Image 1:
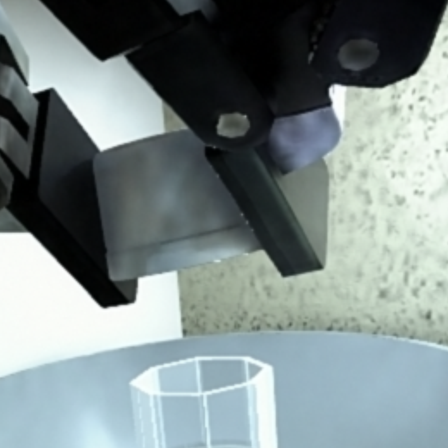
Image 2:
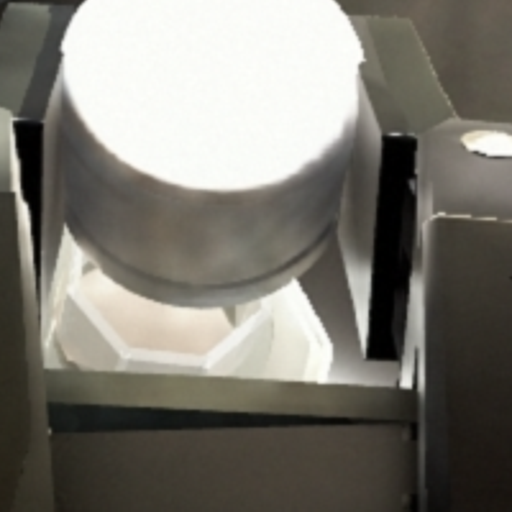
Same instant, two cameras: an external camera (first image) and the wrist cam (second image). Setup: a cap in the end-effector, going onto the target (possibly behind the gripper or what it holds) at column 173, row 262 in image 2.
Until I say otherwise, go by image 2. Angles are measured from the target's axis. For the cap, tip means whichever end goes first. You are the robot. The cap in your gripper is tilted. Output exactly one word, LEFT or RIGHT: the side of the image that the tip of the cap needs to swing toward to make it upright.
LEFT
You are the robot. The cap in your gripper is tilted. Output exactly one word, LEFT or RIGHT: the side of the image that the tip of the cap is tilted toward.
RIGHT
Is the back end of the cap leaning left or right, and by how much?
Left, 7°
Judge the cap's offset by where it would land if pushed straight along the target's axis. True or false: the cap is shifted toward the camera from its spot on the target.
False
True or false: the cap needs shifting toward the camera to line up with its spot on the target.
True
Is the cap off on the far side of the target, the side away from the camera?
Yes
